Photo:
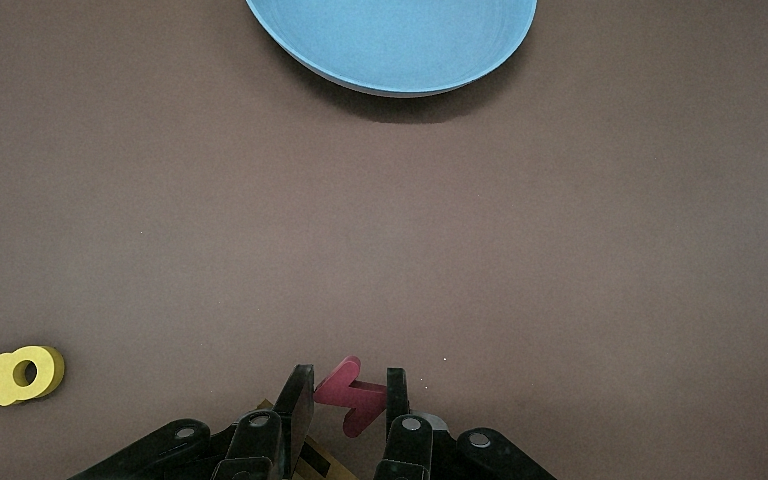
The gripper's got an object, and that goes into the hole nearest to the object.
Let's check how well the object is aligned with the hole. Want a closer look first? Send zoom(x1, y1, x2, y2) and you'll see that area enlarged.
zoom(240, 330, 390, 480)
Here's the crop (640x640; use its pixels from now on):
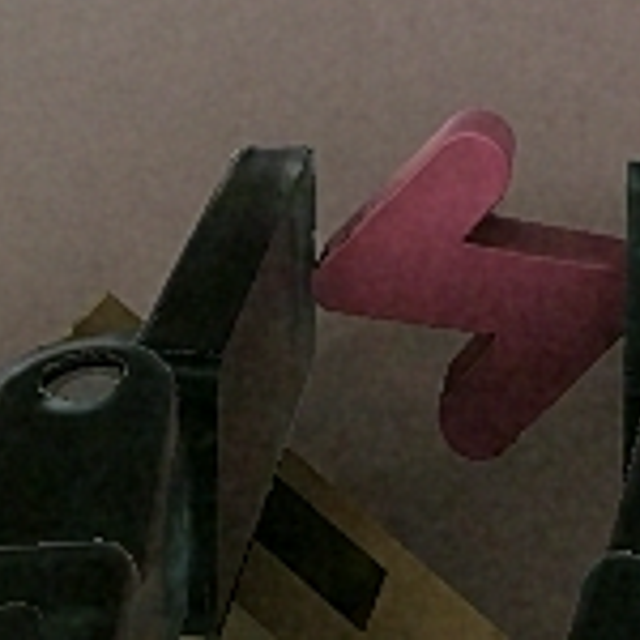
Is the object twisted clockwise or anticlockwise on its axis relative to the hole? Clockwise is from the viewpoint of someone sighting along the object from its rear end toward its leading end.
anticlockwise
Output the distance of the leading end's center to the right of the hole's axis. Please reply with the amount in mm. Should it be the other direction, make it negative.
0.2
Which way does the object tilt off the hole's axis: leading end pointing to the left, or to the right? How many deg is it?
5° left
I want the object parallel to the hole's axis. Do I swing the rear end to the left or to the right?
left
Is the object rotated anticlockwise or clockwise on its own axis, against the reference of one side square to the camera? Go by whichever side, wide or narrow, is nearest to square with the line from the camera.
anticlockwise
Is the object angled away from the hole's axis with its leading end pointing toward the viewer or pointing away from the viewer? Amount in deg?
5° toward
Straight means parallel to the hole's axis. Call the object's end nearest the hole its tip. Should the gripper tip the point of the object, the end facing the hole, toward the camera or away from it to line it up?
Away from it
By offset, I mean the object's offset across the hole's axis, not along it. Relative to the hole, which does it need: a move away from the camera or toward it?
toward
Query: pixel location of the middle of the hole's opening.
(269, 508)
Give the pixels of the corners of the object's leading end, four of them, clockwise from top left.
(314, 261), (482, 429), (474, 473), (297, 296)
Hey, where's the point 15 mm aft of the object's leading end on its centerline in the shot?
(506, 250)
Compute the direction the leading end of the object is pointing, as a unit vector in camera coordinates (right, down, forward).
[-0.70, 0.71, 0.01]
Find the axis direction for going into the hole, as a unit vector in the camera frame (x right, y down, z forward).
[-0.63, 0.77, 0.07]
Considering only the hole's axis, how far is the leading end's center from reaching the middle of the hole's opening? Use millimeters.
13.7 mm
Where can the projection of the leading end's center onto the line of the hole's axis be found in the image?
(364, 394)
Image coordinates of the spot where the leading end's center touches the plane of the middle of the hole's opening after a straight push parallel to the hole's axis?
(301, 473)
